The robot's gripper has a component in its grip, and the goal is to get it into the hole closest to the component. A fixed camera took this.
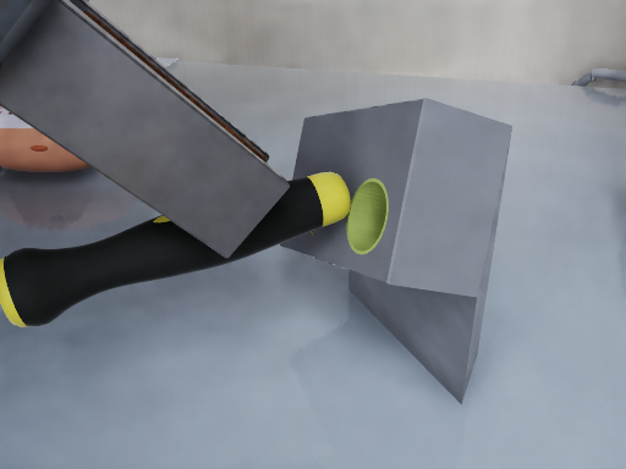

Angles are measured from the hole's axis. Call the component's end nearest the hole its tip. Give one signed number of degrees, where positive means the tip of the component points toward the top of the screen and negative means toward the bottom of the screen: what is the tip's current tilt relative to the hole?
27
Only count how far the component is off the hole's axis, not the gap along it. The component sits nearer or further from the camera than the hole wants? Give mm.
Further, 10 mm.
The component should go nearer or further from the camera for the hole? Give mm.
Nearer, 10 mm.
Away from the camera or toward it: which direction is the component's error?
Away from the camera.
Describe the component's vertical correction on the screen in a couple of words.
Move it down
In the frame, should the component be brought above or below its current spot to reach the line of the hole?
Below
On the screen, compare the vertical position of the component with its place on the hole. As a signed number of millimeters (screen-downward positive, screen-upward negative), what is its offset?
-5 mm
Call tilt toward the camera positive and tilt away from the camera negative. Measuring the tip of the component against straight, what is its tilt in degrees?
+6°
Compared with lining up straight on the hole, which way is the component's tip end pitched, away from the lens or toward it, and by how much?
Toward the lens, 6°
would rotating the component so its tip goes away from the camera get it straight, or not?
yes
